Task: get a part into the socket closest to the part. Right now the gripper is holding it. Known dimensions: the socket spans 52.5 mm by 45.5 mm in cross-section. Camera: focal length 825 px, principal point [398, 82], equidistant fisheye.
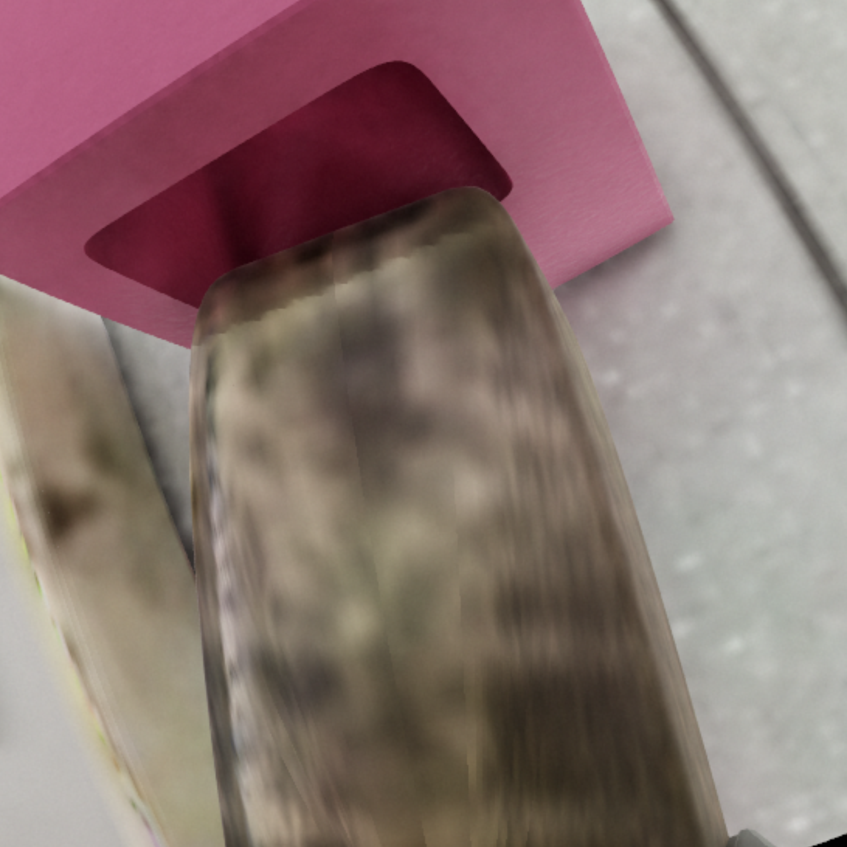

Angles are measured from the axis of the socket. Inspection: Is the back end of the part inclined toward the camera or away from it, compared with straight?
The back end is inclined 6° toward the camera.

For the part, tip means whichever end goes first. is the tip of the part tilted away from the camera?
yes

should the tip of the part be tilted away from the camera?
no

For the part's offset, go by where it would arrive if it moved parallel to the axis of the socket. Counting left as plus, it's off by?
-7.4 mm

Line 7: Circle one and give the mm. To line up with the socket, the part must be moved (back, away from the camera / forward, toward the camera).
Forward, toward the camera, 17.0 mm

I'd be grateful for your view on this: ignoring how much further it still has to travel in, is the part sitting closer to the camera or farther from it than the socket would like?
farther

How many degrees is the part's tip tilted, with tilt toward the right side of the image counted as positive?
8°

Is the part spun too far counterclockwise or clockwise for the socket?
Clockwise

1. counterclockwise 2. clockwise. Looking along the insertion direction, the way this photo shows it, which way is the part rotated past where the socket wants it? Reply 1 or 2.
2

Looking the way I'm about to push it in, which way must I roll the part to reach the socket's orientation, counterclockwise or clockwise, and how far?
Counterclockwise, 5°.
